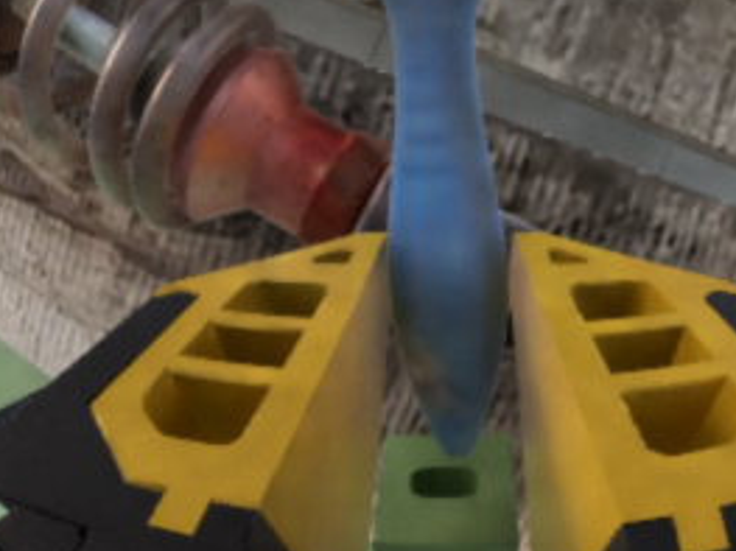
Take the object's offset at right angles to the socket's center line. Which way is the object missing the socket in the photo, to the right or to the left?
It's missing it to the right.
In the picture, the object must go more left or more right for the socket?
More left
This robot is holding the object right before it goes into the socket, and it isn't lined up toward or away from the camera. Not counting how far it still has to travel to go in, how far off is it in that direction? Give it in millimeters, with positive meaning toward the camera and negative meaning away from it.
-1.3 mm
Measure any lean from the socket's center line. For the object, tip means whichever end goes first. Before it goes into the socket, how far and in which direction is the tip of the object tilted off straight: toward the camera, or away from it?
4° toward the camera
